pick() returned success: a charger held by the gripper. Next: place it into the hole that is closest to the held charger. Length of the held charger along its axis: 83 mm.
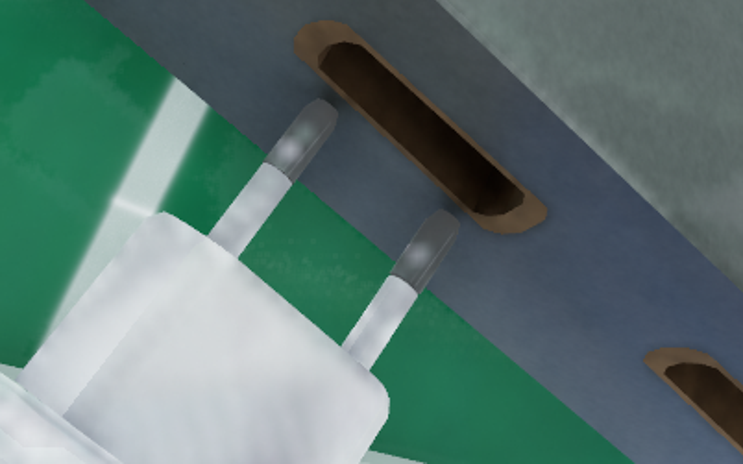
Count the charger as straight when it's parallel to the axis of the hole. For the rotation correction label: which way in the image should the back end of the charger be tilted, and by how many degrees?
Right, 7°
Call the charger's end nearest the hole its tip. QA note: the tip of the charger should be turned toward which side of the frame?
Left
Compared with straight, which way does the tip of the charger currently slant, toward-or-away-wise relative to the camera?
Toward the camera
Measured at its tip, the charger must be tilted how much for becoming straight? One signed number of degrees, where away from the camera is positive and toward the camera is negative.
+14°
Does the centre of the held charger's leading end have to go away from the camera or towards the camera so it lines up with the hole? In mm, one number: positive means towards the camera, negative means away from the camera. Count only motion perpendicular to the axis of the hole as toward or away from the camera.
7
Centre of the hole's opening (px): (422, 132)
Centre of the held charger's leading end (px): (391, 160)
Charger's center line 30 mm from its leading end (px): (215, 408)
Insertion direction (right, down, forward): [0.39, -0.69, 0.62]
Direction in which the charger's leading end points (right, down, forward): [0.55, -0.73, 0.40]
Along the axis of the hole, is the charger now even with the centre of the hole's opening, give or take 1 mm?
Yes
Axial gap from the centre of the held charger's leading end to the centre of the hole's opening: 1 mm
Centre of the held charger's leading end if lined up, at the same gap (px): (420, 136)
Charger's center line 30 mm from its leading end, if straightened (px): (255, 417)
